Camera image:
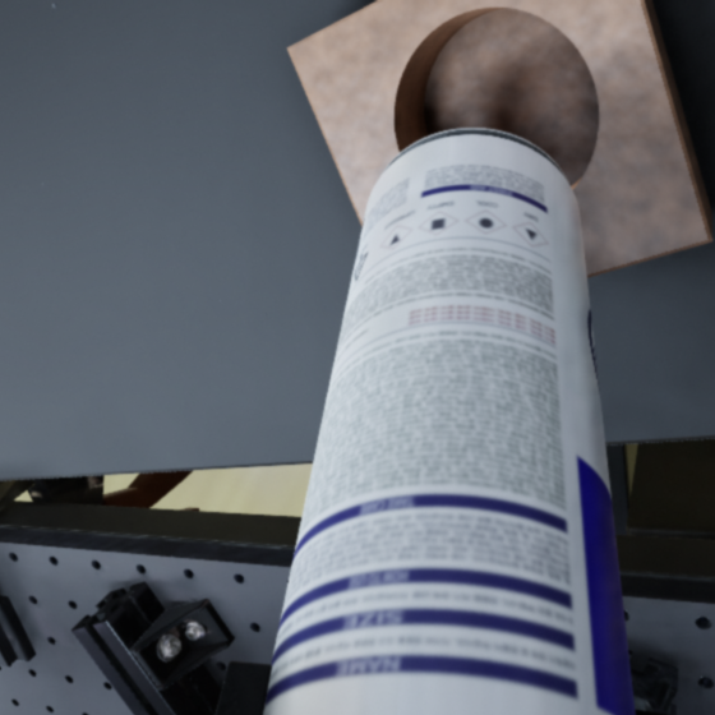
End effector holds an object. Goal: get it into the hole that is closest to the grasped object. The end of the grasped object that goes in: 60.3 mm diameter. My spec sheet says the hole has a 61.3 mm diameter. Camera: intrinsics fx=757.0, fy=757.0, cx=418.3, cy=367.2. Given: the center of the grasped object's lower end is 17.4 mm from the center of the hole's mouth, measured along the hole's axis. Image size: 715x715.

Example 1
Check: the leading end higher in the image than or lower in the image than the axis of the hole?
Lower

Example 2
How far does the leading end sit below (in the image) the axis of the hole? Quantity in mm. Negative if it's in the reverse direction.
24

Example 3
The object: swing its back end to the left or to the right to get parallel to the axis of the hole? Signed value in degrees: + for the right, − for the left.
-13.0

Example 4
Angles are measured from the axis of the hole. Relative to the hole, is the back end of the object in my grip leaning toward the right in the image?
Yes

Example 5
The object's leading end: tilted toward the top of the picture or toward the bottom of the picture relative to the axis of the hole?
Up

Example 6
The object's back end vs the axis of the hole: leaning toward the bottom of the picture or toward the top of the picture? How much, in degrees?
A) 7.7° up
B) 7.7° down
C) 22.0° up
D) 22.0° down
D
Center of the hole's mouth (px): (492, 123)
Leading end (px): (471, 218)
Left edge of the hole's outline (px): (393, 118)
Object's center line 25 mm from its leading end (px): (469, 275)
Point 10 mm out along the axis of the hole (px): (483, 127)
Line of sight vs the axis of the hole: 15.4°
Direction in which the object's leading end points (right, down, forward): [0.08, -0.74, 0.67]
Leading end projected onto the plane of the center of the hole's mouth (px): (486, 205)
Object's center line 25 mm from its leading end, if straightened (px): (446, 241)
